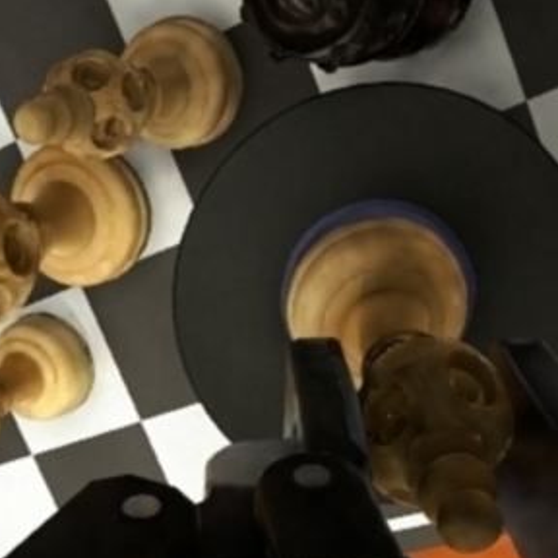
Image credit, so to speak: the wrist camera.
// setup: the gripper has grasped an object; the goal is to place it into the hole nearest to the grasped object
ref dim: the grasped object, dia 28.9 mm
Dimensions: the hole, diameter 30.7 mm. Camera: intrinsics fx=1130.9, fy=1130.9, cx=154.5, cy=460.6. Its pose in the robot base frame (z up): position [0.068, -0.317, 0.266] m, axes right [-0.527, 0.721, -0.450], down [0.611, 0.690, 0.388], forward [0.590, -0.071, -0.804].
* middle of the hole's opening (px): (376, 297)
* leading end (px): (372, 298)
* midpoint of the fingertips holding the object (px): (408, 395)
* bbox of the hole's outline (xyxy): [288, 207, 467, 384]
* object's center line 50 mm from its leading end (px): (436, 450)
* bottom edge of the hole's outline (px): (374, 385)
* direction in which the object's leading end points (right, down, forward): [0.00, -0.52, 0.86]

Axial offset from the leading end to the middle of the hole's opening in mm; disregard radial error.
Unclear when looking along the axis: about 4 to 26 mm. A side view would settle it.
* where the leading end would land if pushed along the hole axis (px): (374, 300)

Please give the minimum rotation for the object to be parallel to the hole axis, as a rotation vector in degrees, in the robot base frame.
[24, -10, 10]

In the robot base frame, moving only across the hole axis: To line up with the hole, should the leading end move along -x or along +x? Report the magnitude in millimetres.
-x, 0.6 mm

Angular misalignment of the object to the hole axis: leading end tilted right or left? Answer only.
left

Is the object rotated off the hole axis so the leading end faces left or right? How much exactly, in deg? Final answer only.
left, 12°

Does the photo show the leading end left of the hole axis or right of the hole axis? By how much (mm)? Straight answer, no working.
left, 0.3 mm

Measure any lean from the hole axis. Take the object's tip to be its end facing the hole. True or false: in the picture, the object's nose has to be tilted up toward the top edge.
False

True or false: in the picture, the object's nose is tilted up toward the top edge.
True

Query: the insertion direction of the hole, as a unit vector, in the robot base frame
[0.39, 0.03, -0.92]
